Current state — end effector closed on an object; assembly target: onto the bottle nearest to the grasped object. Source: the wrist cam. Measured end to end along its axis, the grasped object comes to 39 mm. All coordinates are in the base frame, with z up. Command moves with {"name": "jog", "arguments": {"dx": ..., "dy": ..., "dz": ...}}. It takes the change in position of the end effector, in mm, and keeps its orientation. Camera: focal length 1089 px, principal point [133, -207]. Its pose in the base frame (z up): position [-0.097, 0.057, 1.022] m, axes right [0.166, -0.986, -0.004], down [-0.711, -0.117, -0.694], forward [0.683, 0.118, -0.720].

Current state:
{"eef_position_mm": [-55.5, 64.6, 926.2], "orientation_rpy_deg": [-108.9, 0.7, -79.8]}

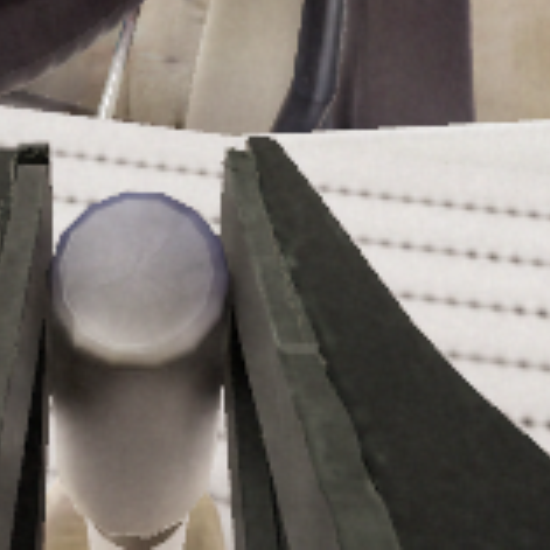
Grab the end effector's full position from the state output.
[-55.5, 64.6, 926.2]
